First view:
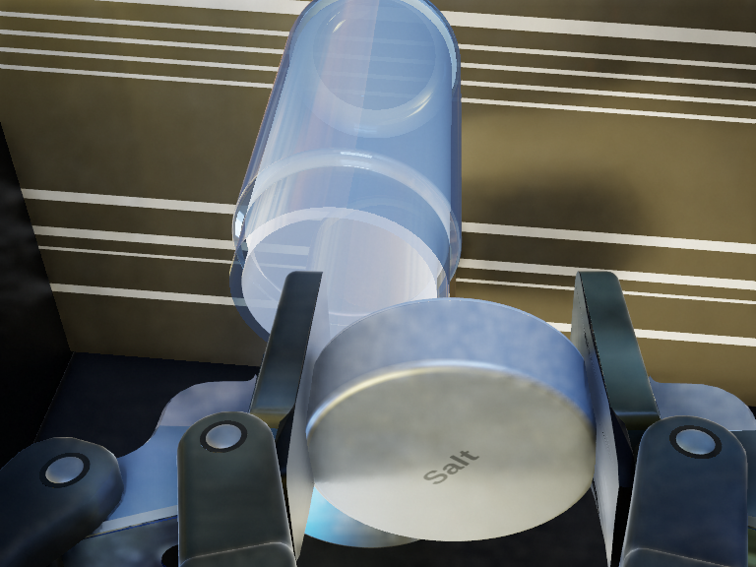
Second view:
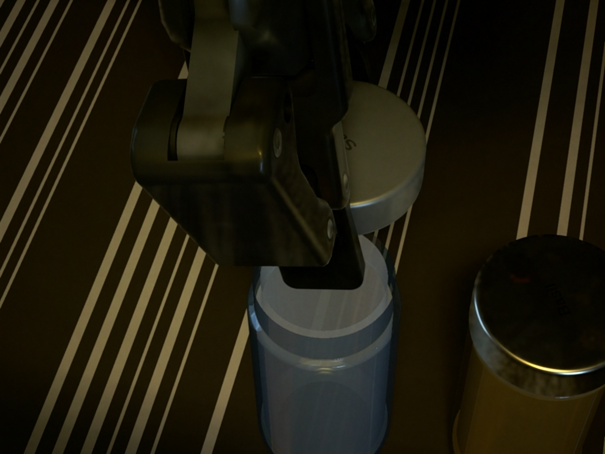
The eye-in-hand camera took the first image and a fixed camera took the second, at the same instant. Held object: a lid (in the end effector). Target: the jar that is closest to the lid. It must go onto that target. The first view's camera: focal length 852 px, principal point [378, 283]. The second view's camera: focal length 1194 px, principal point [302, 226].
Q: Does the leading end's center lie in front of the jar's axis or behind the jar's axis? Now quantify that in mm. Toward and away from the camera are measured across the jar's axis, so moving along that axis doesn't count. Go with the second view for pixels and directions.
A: behind, 19.3 mm
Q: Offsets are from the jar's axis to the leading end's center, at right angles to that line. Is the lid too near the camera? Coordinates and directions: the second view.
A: No
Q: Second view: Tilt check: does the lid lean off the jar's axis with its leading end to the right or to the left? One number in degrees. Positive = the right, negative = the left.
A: 0
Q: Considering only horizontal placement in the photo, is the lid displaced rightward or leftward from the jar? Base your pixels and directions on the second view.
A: It's displaced rightward.
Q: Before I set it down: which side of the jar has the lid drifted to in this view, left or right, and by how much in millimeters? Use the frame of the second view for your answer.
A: Right, 4.1 millimeters
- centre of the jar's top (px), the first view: [344, 252]
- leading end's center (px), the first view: [448, 396]
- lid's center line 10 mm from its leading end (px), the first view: [449, 448]
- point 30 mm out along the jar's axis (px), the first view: [326, 373]
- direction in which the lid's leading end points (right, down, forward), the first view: [0.05, -0.68, 0.73]
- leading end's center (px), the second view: [339, 171]
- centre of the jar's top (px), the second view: [323, 298]
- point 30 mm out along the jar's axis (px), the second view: [323, 235]
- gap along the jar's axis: 32.8 mm
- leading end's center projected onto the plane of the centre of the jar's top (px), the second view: [338, 242]
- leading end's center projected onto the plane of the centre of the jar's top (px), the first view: [450, 259]
